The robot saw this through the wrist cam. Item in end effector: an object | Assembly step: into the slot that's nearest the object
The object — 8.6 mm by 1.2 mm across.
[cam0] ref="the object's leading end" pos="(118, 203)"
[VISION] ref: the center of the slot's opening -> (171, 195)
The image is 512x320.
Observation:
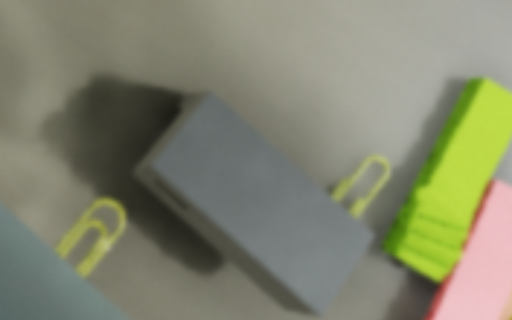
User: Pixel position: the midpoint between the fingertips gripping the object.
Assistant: (26, 310)

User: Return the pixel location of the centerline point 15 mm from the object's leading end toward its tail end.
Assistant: (72, 259)

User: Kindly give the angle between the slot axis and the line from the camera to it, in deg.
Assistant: 78°

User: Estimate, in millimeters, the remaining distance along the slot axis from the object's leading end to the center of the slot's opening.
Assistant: 8.4 mm

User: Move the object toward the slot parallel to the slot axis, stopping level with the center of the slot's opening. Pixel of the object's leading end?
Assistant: (142, 173)

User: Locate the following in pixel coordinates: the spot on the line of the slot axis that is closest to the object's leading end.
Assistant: (147, 226)

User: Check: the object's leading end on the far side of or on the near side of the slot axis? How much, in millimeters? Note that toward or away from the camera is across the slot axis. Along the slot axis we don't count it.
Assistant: Unclear from this view: probably between 2.0 mm to the near side and 11.0 mm to the far side. A closer look or another angle would help.

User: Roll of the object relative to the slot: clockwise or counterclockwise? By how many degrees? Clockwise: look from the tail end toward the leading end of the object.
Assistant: Unclear from this view: probably between 6° clockwise and 28° counterclockwise. A closer look or another angle would help.

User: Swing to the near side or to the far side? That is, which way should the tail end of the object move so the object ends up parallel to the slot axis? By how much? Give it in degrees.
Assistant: near side, 6°
